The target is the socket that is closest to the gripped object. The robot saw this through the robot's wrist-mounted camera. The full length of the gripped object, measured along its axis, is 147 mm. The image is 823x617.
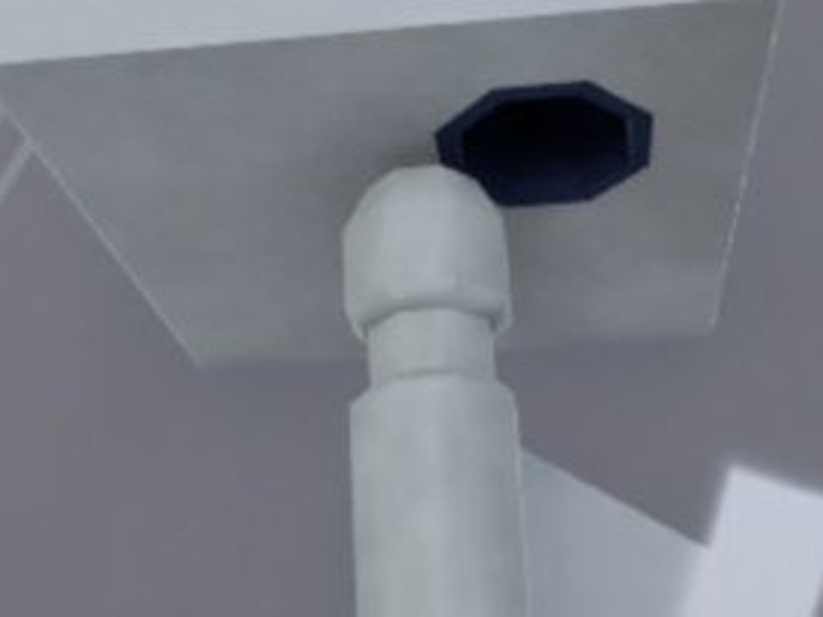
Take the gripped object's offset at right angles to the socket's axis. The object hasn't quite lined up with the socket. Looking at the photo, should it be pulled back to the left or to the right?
It should be pulled back to the right.
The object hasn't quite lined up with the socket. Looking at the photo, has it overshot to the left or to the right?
It has overshot to the left.
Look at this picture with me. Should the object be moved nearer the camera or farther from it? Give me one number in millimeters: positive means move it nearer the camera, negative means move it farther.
-3 mm
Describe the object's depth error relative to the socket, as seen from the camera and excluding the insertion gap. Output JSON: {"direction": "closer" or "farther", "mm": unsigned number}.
{"direction": "closer", "mm": 3}
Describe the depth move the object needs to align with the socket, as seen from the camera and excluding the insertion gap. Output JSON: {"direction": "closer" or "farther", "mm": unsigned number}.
{"direction": "farther", "mm": 3}
